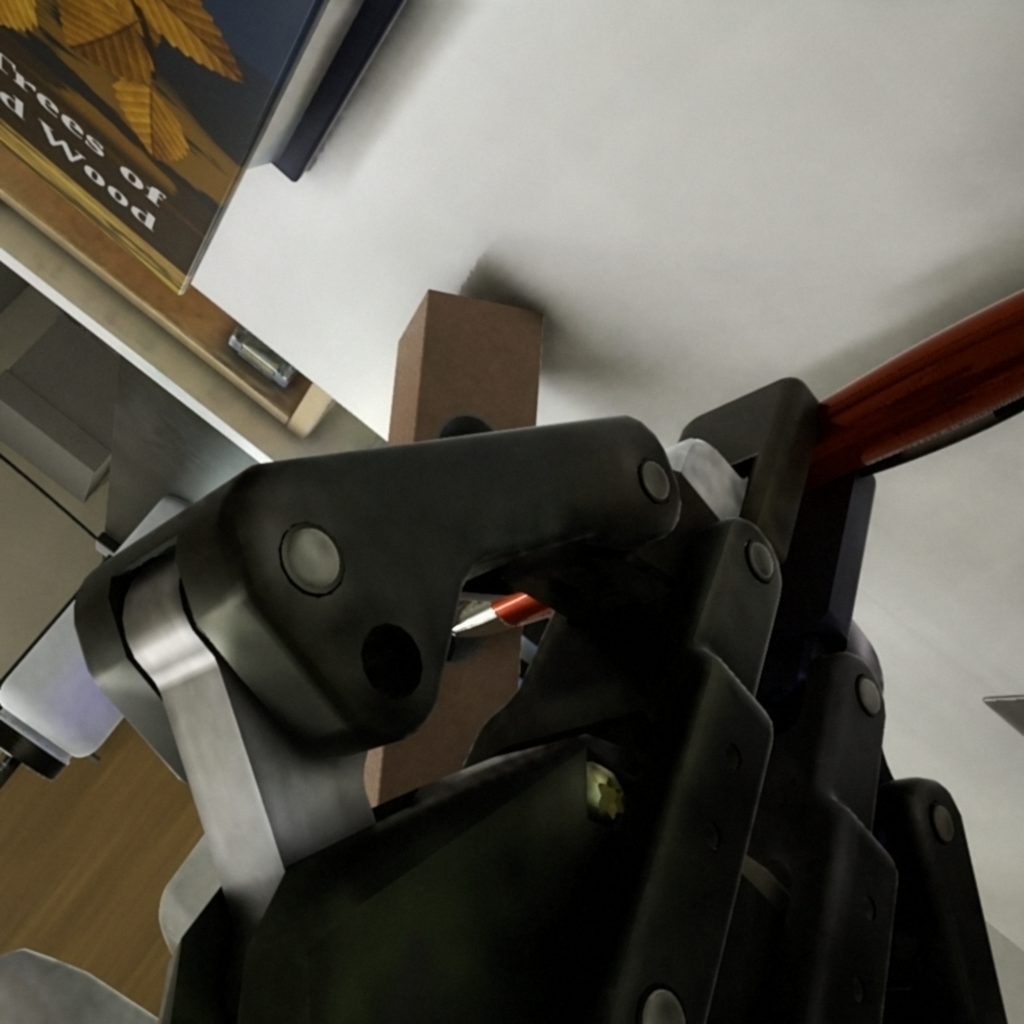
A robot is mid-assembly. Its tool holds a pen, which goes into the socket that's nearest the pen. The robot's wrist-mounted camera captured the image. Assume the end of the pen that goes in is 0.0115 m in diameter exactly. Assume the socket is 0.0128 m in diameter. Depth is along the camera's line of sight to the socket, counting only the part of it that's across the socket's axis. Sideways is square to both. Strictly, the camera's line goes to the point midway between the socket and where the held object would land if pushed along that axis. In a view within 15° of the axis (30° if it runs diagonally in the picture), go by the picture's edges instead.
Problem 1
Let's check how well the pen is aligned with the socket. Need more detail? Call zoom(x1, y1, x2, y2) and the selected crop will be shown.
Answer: zoom(380, 550, 540, 710)
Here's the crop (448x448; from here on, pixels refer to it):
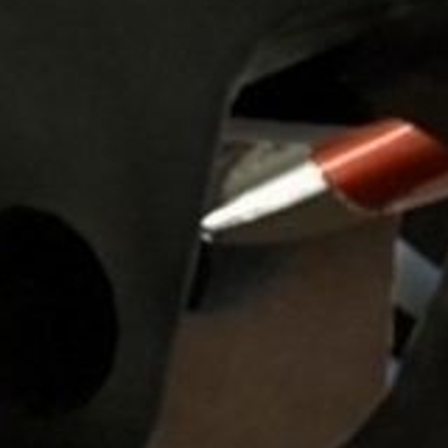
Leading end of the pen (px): [209, 217]
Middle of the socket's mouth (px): [203, 222]
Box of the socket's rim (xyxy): [116, 133, 289, 313]
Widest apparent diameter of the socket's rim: 180 px
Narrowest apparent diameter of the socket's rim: 171 px
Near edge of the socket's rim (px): [125, 262]
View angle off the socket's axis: 16.9 degrees
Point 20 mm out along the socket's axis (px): [283, 181]
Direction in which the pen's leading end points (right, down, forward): [-0.68, 0.40, 0.61]
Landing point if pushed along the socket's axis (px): [195, 225]
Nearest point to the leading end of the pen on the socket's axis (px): [217, 215]

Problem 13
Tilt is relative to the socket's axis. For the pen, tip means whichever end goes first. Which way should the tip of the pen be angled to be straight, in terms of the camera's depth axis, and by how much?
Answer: Away from the camera, 29.6°

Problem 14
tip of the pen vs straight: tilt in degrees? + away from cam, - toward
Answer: -29.6°

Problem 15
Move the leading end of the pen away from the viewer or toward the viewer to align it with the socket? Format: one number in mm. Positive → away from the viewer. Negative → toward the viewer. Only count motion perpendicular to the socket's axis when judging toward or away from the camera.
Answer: 1
